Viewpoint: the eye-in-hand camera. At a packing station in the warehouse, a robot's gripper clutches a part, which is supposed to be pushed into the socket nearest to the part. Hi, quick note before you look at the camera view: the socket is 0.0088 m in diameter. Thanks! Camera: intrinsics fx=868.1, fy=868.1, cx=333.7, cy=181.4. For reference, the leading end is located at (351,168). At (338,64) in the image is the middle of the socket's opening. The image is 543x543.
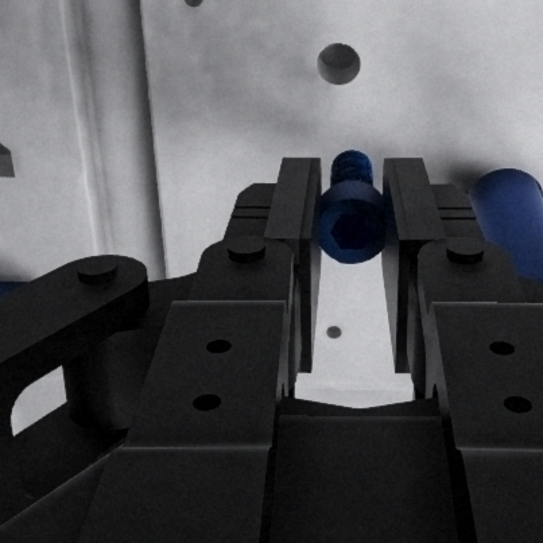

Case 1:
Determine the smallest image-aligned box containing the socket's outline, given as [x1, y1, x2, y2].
[316, 43, 359, 84]
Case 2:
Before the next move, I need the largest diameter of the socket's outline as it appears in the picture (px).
43 px
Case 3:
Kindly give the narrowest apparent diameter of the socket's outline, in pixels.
40 px
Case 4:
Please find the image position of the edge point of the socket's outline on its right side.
(360,64)
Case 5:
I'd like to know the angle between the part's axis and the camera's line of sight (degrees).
23°
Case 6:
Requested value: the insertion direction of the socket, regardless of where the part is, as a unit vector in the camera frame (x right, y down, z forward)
[0.01, -0.47, 0.88]
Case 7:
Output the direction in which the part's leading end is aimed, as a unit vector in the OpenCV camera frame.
[0.01, -0.40, 0.92]
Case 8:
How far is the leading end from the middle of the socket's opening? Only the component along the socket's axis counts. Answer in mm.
14 mm
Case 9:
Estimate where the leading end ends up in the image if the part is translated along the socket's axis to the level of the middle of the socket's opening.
(351,138)
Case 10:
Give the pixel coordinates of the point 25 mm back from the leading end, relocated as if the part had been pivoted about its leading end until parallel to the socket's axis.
(352,233)
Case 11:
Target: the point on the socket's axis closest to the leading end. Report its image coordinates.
(337,90)
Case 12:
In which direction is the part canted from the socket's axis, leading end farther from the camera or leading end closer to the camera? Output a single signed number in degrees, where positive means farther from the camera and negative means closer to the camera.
5
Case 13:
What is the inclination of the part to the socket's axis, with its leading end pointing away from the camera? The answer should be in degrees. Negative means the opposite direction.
5
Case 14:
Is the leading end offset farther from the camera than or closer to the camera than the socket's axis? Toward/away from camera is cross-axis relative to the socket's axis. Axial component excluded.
Farther
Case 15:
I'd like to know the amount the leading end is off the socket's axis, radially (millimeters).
17 mm
